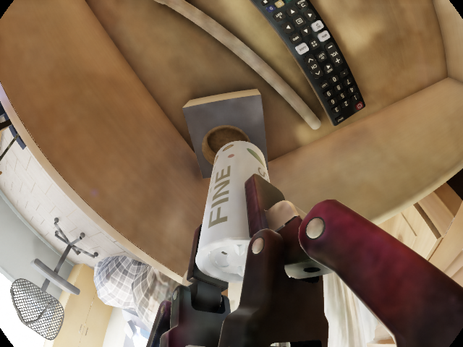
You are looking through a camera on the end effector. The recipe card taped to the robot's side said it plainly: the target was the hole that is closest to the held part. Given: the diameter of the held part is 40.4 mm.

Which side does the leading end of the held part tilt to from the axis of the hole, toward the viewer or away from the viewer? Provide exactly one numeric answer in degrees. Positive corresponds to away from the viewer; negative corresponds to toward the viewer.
+1
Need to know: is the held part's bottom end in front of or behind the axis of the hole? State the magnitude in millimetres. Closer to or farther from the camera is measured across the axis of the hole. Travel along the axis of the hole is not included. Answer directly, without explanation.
Behind, 1.0 mm
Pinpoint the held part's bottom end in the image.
(239, 162)
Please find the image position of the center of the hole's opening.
(226, 148)
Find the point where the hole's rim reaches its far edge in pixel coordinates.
(226, 167)
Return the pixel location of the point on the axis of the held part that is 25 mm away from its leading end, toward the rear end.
(239, 180)
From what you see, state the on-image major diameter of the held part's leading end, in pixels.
49 px
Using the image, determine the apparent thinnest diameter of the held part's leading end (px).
42 px
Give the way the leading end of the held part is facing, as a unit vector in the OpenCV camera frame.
[0.03, -0.55, 0.84]
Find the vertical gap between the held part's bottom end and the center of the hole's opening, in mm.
23.0 mm
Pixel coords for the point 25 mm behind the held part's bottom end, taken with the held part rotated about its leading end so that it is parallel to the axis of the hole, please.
(240, 181)
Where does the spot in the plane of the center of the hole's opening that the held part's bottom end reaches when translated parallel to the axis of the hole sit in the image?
(239, 149)
